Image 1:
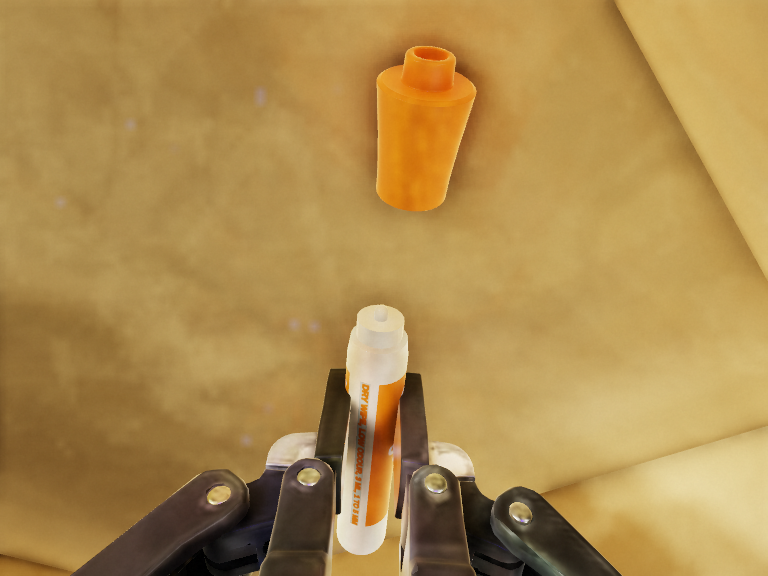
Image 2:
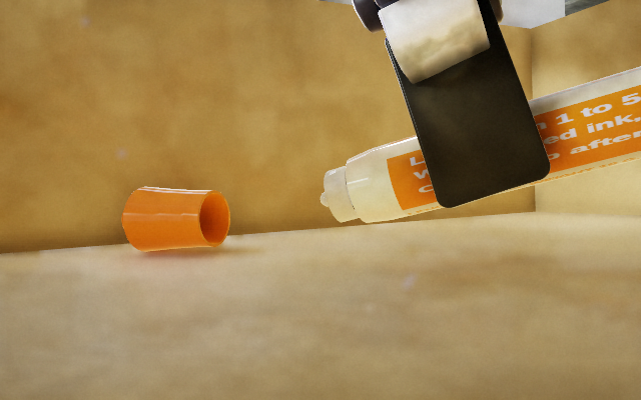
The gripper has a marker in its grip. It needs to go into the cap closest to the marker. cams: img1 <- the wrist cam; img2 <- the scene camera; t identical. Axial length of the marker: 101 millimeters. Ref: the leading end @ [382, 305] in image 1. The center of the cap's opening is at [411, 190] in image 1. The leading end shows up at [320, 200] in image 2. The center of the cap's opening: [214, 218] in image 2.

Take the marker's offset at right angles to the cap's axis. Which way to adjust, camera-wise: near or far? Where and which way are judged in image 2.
Far.
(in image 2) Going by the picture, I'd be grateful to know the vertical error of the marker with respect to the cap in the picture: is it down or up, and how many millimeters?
Up, 4 mm
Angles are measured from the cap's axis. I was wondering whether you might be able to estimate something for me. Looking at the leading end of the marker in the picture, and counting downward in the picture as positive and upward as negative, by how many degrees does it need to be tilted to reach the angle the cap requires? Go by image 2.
-13°
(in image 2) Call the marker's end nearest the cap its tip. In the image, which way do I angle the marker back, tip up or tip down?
Tip up
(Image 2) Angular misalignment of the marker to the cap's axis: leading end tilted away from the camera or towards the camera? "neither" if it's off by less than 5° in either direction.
neither
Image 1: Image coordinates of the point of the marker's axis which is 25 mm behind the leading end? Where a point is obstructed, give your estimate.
[375, 377]
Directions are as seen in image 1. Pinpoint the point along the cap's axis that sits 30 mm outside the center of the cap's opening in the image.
[396, 287]
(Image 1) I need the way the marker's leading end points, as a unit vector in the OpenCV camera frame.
[0.08, -0.85, -0.52]
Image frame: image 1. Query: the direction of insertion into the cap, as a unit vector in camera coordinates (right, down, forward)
[0.09, -0.71, -0.70]
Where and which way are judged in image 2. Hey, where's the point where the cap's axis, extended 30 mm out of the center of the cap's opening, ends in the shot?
[316, 217]
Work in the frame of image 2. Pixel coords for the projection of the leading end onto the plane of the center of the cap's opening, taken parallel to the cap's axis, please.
[206, 203]
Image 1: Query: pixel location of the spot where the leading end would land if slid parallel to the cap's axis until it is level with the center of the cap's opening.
[395, 200]
